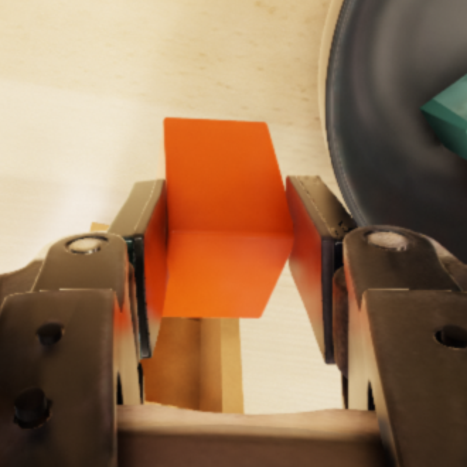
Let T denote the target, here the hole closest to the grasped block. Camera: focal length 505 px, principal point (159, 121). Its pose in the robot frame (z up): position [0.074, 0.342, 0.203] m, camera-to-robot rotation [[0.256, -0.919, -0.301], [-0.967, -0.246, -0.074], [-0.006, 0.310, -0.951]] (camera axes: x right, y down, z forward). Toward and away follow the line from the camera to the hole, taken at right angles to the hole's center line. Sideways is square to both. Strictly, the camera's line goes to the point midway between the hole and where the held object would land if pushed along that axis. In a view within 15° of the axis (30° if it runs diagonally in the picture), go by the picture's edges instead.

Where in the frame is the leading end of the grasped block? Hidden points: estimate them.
(202, 256)
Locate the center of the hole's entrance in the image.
(173, 336)
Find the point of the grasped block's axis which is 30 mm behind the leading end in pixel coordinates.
(220, 186)
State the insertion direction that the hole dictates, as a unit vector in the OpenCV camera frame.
[-0.24, 0.74, 0.63]
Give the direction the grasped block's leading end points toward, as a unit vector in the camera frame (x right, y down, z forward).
[-0.08, 0.74, 0.67]
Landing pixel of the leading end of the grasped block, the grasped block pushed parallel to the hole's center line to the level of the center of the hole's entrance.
(178, 304)
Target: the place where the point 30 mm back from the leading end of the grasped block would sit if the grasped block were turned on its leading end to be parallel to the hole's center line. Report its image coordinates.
(238, 185)
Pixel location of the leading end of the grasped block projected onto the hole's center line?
(198, 289)
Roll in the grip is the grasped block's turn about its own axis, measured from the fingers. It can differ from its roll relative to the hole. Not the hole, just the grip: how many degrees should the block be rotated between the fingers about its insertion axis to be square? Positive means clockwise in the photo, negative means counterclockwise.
5°
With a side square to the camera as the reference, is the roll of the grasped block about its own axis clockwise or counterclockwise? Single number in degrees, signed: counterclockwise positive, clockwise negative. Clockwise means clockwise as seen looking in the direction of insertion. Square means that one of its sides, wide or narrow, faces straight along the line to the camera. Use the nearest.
17
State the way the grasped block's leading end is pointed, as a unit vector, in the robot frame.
[-0.90, -0.15, -0.41]
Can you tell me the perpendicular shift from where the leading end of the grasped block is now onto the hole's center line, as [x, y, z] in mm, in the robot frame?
[-3.9, 0.7, 10.0]
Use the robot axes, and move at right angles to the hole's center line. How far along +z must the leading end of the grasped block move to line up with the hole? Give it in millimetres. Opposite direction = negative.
10.0
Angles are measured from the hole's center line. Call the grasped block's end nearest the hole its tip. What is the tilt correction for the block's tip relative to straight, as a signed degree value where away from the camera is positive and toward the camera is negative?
-6°
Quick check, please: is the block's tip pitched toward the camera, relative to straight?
No
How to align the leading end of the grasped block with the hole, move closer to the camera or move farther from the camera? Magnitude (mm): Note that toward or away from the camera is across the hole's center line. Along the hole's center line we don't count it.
closer, 10.3 mm
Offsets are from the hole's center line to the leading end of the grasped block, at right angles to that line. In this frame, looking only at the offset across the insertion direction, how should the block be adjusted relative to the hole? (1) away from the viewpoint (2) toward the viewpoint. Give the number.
2
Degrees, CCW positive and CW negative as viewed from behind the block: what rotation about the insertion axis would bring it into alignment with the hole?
-6°
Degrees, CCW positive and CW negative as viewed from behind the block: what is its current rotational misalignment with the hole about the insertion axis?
6°
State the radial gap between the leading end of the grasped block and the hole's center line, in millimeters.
10.7 mm
